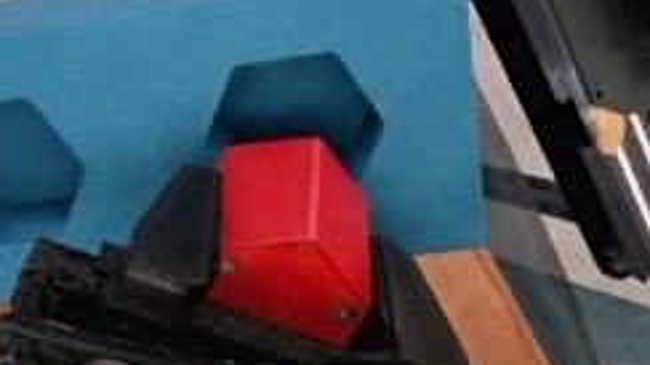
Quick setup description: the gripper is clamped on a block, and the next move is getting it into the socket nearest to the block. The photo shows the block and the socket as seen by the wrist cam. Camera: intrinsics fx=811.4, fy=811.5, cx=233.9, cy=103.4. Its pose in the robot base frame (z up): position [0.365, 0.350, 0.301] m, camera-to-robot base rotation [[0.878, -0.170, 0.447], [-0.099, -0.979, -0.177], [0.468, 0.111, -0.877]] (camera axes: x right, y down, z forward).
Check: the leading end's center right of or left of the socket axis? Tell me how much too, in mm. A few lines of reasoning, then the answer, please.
Leading end at (283, 206), socket at (295, 135)
Gap along the axis ≈ 4.8 mm
Pushed straight in, it lands at (283, 196)
Its miss has a component of 10.9 px left
Scale that way ≈ 3.92 px/mm
Offset = 10.9 / 3.92 = 2.8 mm
Final answer: Left, 2.8 mm
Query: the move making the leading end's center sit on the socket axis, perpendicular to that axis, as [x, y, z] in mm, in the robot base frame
[1.8, 16.9, 5.6]
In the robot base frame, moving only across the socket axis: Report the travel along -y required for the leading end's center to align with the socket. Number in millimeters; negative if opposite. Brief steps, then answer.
Move right ≈ 2.8 mm, along [0.84, -0.10, 0.53]
Move farther from the camera ≈ -17.6 mm, along [0.03, -0.97, -0.23]
y: 2.8 × -0.1 + -17.6 × -0.97 = 16.8 mm
Final answer: -16.8
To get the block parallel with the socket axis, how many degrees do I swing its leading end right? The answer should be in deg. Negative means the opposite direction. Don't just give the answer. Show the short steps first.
Leading end at (283, 206)
30 mm back along its center line: (275, 286)
If it were straight, that would be at (281, 275)
The difference has a component of 5.9 px left
At about 4.52 px/mm, that's 5.9 / 4.52 = 1.3 mm
Its back end leans asin(1.3 / 30) = 2° that way, so its leading end points right
Final answer: -2
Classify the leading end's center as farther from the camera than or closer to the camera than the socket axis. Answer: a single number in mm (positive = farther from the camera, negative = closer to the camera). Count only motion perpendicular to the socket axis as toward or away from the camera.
17.6
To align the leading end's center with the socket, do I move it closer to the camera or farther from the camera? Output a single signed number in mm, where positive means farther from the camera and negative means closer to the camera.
-17.6
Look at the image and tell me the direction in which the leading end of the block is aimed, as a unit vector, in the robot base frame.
[0.57, 0.31, -0.76]
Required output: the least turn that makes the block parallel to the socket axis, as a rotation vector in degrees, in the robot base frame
[-5, 3, -3]
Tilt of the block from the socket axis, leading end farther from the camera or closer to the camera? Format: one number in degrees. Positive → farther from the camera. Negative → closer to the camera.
-6
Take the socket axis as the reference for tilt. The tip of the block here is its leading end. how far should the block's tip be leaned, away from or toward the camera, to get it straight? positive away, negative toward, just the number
+6°
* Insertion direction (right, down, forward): [0.07, -0.39, 0.92]
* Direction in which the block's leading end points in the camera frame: [0.11, -0.48, 0.87]
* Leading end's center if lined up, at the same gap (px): (295, 143)
